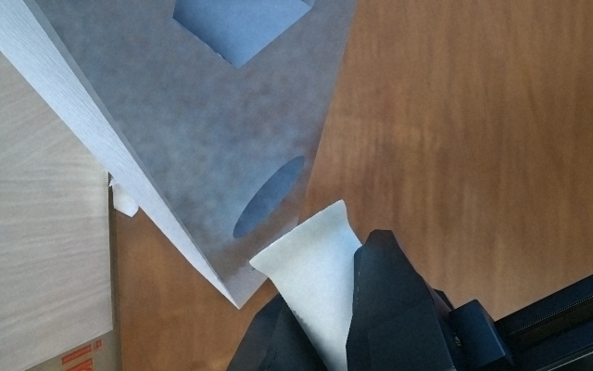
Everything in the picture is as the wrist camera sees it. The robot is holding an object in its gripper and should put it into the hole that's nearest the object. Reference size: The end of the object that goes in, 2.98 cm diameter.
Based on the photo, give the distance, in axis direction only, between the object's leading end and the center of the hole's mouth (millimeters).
13.0 mm
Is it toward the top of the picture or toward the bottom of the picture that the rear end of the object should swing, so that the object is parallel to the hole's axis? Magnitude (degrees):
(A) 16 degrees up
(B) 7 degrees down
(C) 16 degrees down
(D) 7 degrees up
A
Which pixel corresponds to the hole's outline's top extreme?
(304, 157)
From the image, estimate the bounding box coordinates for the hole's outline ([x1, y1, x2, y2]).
[233, 155, 304, 238]
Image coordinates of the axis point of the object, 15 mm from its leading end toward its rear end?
(327, 278)
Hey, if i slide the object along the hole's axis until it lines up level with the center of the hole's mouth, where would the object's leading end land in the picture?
(260, 200)
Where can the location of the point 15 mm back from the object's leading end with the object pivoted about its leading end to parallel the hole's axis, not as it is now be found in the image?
(339, 267)
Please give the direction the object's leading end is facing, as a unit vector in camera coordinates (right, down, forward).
[-0.55, -0.82, 0.14]
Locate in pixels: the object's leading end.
(296, 230)
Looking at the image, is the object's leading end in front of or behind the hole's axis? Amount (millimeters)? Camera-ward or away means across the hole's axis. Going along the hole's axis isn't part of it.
In front, 7.3 mm
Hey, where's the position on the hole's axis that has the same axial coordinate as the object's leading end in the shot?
(303, 226)
